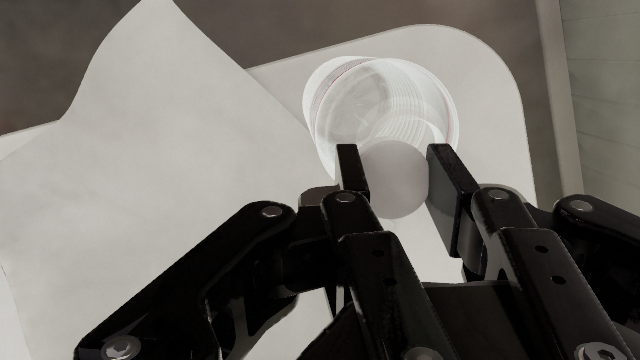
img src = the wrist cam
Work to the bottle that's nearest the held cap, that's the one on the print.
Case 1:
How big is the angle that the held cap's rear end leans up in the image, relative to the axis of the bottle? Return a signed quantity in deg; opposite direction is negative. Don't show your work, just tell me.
5
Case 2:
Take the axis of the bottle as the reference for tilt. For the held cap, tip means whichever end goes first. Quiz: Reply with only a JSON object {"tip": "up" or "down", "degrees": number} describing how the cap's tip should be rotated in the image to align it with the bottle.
{"tip": "up", "degrees": 5}
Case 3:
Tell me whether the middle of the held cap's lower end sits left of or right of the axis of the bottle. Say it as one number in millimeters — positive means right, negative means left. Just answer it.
-10.5
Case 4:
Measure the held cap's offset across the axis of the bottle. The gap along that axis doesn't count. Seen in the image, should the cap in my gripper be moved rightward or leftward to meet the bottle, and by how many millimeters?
Rightward, 10.5 mm
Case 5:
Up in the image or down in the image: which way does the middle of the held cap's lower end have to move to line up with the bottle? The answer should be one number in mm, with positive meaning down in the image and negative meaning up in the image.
-7.3
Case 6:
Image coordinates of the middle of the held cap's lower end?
x=385, y=174
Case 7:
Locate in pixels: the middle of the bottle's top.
x=405, y=146
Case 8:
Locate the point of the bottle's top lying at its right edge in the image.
x=442, y=145
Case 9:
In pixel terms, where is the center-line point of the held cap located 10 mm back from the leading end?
x=390, y=179
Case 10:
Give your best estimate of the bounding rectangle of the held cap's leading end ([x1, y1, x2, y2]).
[347, 136, 424, 212]
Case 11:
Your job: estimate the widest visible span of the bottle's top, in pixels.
76
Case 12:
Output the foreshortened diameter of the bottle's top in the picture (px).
71
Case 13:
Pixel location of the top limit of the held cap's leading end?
x=386, y=136
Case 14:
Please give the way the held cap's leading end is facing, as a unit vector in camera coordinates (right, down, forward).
[-0.03, -0.17, 0.99]
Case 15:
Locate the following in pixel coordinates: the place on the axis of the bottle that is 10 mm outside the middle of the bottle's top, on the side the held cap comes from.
x=412, y=151
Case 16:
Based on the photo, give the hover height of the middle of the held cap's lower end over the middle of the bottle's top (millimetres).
15.0
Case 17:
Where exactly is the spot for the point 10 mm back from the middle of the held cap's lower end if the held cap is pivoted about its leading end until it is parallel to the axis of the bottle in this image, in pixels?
x=392, y=182
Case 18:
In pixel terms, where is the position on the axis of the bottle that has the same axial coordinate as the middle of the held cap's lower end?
x=415, y=154
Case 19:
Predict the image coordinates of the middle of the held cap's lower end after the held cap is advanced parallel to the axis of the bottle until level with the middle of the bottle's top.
x=377, y=165
